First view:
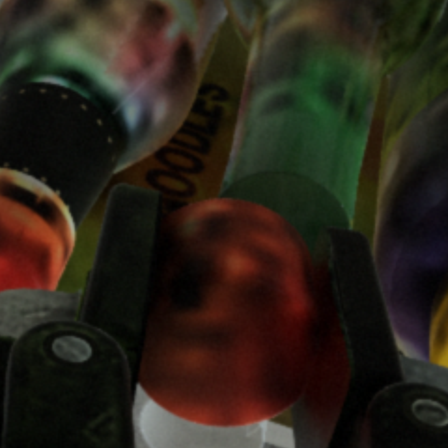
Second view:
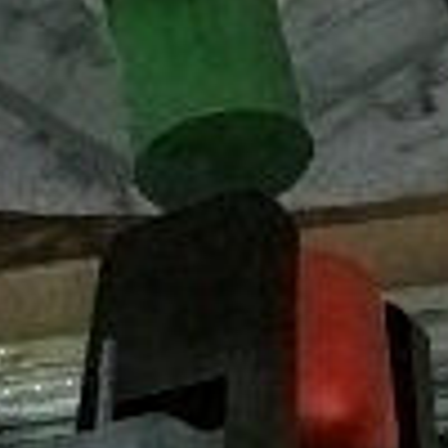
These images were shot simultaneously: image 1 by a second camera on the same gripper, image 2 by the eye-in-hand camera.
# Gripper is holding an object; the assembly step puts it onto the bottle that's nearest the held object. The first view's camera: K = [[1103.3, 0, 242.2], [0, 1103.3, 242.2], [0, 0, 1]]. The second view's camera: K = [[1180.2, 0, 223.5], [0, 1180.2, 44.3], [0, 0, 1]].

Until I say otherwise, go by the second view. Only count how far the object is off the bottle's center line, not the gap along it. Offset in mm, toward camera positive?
-6 mm
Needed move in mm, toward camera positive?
6 mm
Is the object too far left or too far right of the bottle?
right
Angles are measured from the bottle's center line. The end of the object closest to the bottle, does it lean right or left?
It leans right.
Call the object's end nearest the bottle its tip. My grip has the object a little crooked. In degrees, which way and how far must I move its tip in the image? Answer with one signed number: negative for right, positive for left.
9°
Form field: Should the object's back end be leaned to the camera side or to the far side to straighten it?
The back end should be leaned 3° to the far side.
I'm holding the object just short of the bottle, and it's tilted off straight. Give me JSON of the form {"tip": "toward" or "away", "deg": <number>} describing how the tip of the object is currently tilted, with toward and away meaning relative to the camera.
{"tip": "away", "deg": 3}
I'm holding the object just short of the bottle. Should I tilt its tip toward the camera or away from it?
Toward the camera.
